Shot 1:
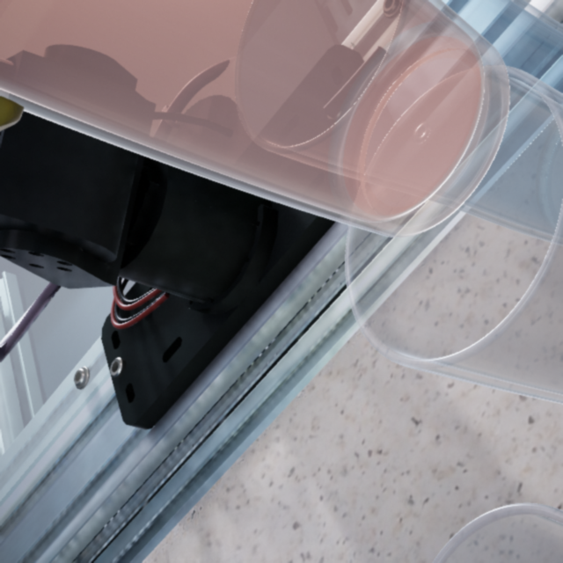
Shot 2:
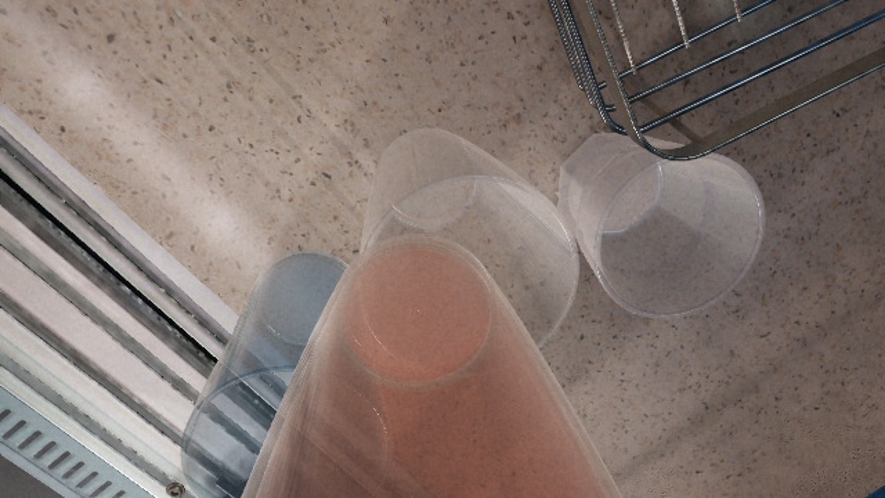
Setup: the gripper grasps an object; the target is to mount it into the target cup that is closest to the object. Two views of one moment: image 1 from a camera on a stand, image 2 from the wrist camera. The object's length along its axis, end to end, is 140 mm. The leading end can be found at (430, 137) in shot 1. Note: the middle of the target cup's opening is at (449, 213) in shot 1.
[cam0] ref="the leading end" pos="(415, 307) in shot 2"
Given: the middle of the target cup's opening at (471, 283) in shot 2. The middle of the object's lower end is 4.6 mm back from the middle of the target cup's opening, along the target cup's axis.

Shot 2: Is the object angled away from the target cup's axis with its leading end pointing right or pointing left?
right
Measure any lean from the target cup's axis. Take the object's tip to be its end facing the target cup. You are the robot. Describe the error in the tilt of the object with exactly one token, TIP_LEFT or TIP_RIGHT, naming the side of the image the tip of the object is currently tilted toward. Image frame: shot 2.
TIP_RIGHT
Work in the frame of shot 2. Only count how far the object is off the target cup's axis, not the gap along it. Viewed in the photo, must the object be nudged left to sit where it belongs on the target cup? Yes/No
No
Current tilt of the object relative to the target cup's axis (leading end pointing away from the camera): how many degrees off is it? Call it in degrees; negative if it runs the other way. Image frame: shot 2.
1
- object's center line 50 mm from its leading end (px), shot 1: (290, 59)
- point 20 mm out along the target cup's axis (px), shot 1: (393, 190)
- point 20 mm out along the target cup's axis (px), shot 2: (481, 308)
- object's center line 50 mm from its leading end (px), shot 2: (420, 387)
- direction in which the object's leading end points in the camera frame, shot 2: [-0.07, -0.38, 0.92]
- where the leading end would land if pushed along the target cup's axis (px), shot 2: (414, 302)
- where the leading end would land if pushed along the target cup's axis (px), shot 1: (442, 142)
